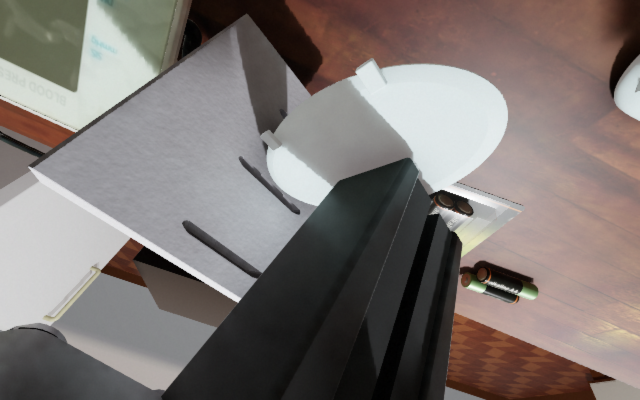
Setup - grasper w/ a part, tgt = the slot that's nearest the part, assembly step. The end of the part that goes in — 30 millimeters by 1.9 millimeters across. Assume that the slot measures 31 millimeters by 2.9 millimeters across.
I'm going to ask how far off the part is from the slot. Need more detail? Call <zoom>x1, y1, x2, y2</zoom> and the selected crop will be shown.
<zoom>250, 0, 620, 370</zoom>
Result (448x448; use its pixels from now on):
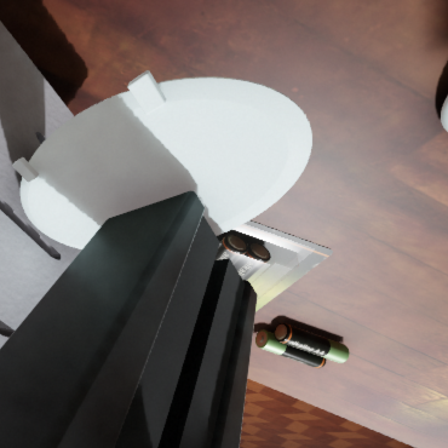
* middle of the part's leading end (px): (36, 225)
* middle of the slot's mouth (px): (25, 227)
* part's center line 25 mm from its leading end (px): (94, 203)
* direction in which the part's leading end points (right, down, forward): [-0.68, 0.18, 0.71]
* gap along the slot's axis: 1.8 mm
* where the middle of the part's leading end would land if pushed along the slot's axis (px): (32, 226)
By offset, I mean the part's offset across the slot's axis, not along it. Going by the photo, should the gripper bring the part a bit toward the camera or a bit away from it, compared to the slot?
A bit toward the camera, 2.4 mm.
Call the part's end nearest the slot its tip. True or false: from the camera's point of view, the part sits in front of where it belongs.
False
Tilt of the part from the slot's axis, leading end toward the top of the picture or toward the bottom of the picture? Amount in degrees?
2° down
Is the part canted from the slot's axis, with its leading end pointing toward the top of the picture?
no
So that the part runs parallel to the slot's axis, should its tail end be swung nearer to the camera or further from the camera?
nearer
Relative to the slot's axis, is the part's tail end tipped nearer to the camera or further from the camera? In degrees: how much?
3° further
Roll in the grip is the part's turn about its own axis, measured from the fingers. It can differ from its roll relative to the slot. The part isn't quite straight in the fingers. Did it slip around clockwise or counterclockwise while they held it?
It slipped around counterclockwise, 6 degrees.
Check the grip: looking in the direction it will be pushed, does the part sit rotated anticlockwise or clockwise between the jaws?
It sits rotated anticlockwise between the jaws.
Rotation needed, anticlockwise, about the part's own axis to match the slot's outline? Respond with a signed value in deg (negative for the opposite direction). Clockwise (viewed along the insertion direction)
1
